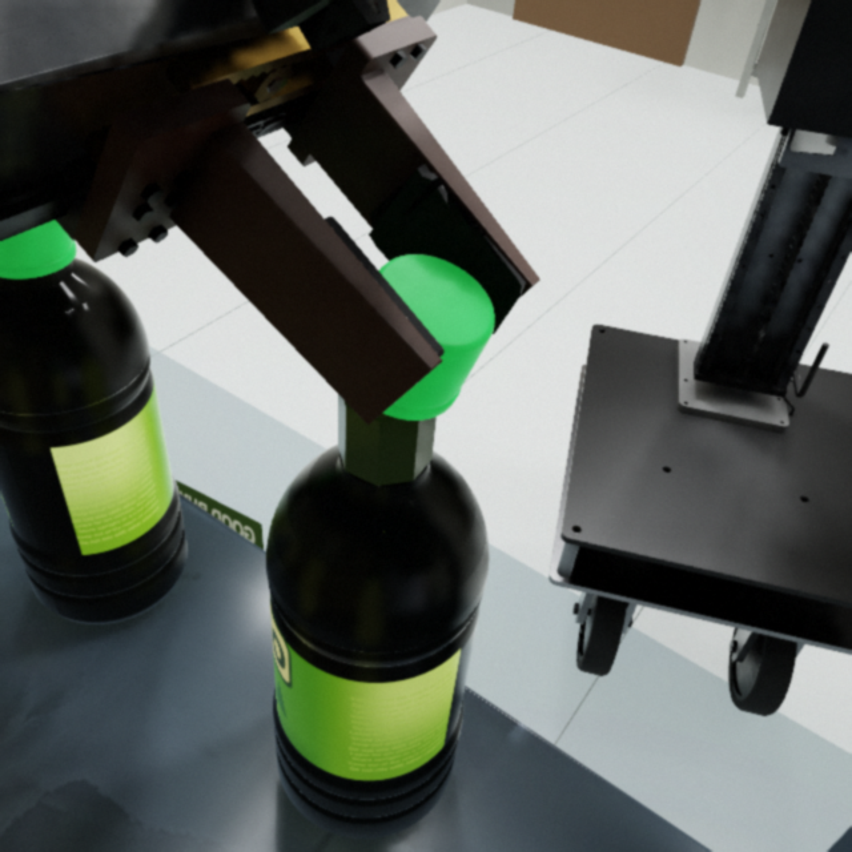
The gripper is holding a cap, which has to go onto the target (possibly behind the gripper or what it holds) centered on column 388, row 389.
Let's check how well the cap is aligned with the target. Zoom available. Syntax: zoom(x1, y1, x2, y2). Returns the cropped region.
zoom(290, 240, 530, 480)
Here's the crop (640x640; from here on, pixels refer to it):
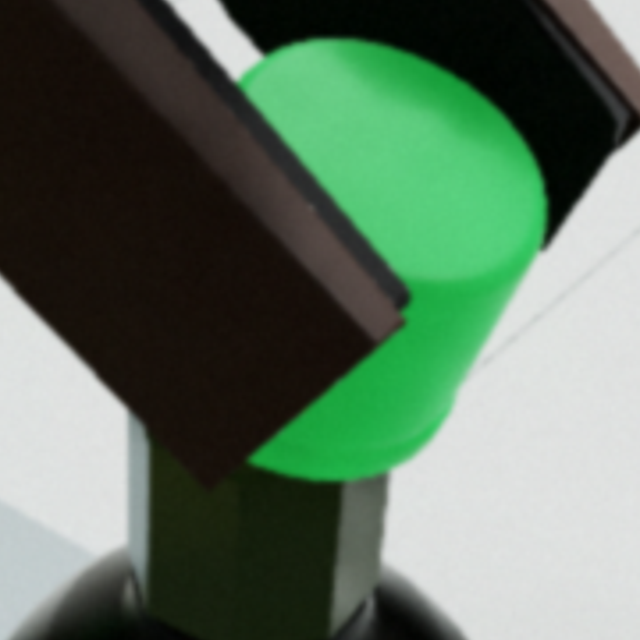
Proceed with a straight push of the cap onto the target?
No. Swing the cap's tail end 16° to the left and 10° away from the viewer, pivoting on its bottom. Move the cap 0.002 m to the left. Then push it straight on.
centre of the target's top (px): [263, 397]
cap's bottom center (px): [293, 346]
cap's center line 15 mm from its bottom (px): [351, 236]
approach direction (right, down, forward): [-0.08, 0.75, 0.66]
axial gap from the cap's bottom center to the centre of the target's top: 0.007 m
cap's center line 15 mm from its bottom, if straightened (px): [303, 208]
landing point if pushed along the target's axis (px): [289, 403]
